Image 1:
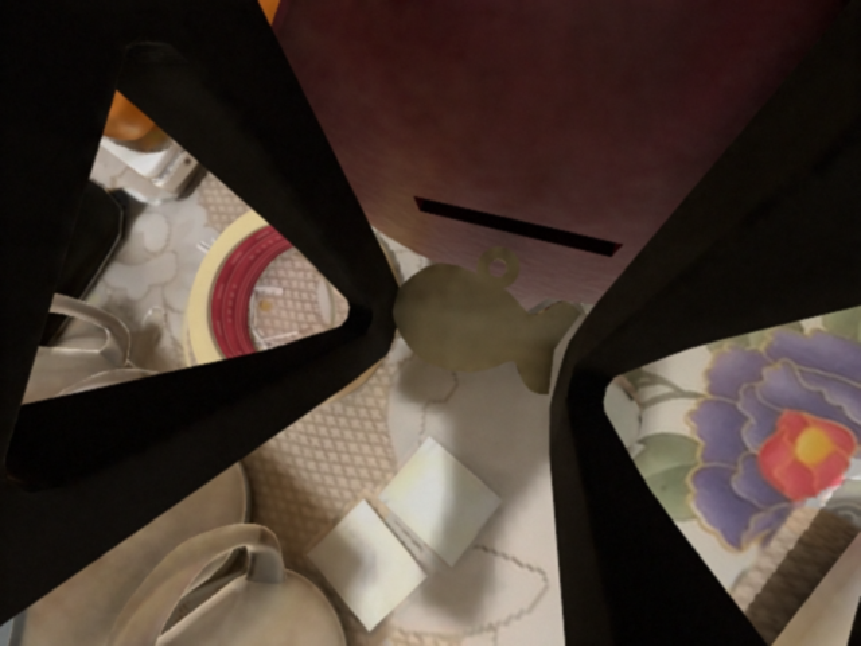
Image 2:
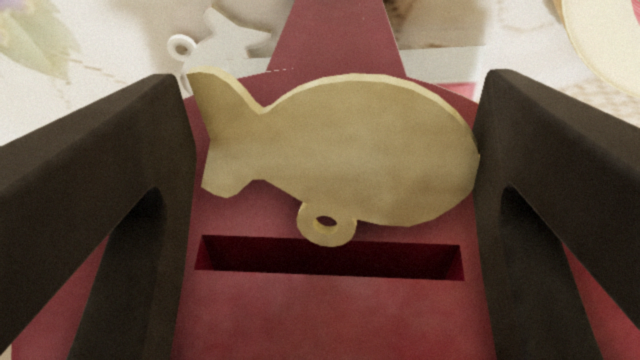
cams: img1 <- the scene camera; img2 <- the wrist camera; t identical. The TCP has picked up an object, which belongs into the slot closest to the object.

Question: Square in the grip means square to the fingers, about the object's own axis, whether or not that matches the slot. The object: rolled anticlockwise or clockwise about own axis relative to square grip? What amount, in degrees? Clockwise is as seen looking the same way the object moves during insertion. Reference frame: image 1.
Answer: clockwise, 10°
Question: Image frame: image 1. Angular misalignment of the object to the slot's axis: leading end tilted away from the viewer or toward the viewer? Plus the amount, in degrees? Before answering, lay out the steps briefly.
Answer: If it were straight, the object would be seen about 68° from end-on
It's seen about 82° from end-on
Its tail end leans 82 - 68 = 14° away from the viewer, so its leading end points toward the viewer
Answer: toward, 14°
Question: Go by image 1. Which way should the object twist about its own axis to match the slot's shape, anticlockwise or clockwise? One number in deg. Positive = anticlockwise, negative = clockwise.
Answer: 9
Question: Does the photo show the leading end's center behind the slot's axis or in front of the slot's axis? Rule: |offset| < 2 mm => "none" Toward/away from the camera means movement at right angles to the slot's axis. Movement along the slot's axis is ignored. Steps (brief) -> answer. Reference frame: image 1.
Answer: Image 1: leading end at (504, 247), slot at (509, 225)
Image 2: leading end at (325, 242), slot at (329, 257)
Let g be the gap along the axis, d the offset away from image 1's camera, and s the offset to the right in image 1
s ≈ 0.6 mm
In image 1 it looks 4.7 mm out along the axis: 0.9 g + 0.43 d = 4.7
In image 2 it looks 2.4 mm out along the axis: 0.49 g + 0.87 d + 0.1 s = 2.4
Solving: g = 5.4 mm, d = -0.3 mm
Answer: none
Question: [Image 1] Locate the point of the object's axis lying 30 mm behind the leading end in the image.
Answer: (464, 373)
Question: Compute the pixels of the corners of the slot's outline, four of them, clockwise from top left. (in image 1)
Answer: (413, 195), (623, 244), (611, 257), (420, 211)
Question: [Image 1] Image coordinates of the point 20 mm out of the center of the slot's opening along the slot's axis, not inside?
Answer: (480, 309)
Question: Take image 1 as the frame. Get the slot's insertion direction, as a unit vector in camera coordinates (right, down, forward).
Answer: [0.34, -0.94, 0.09]
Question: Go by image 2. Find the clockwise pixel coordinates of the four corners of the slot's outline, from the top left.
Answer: (201, 234), (459, 244), (464, 281), (193, 269)
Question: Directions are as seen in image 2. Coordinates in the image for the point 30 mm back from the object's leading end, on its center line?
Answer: (330, 73)
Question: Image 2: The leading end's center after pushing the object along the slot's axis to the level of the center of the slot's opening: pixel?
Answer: (325, 258)
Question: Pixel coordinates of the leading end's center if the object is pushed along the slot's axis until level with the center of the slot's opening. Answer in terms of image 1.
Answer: (511, 225)
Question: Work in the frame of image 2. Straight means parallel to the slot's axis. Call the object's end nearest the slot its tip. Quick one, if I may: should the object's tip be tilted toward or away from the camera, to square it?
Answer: Away
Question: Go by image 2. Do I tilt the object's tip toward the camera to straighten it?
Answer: No.
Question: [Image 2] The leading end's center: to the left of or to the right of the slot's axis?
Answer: left
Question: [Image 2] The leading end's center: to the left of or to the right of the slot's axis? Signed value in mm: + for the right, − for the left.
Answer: -0.6
